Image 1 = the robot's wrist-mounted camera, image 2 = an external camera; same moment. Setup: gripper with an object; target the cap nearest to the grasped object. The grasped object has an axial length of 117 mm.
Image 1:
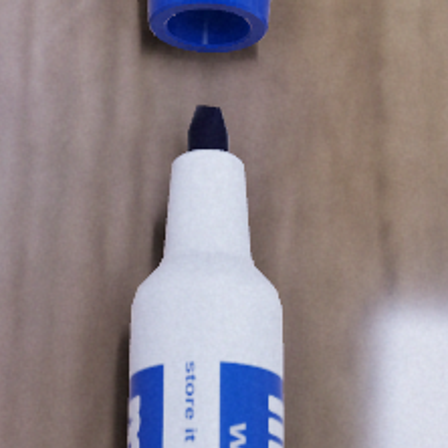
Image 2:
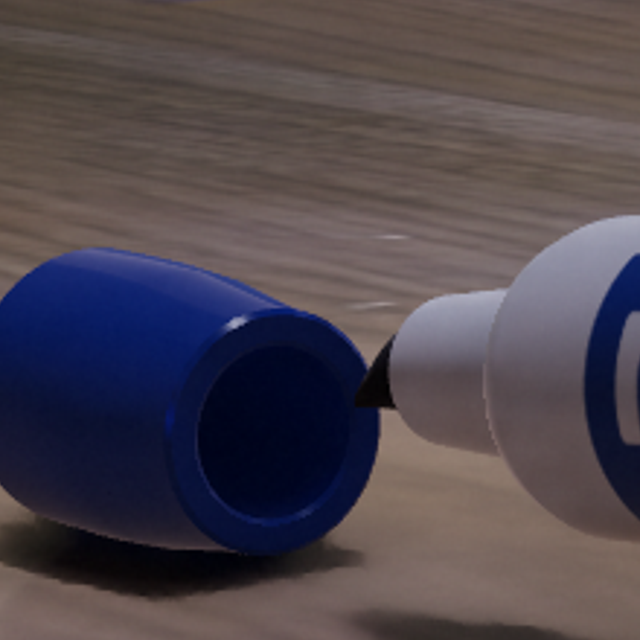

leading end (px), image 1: (204, 100)
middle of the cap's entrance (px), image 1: (208, 28)
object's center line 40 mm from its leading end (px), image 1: (201, 414)
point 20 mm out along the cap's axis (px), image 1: (203, 180)
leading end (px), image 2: (364, 381)
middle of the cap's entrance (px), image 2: (276, 433)
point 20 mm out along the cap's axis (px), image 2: (448, 476)
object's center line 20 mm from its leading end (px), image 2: (550, 390)
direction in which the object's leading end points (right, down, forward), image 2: [-0.55, -0.04, 0.83]
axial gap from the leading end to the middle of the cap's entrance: 11.4 mm
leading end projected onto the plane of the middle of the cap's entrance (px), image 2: (268, 359)
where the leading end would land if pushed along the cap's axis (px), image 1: (206, 12)
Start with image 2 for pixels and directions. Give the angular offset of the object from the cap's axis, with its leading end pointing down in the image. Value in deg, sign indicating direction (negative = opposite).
5.3
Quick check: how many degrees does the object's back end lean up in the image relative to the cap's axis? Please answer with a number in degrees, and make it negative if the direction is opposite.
5.3
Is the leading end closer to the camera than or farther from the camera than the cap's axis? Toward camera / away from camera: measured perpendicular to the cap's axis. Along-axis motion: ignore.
closer
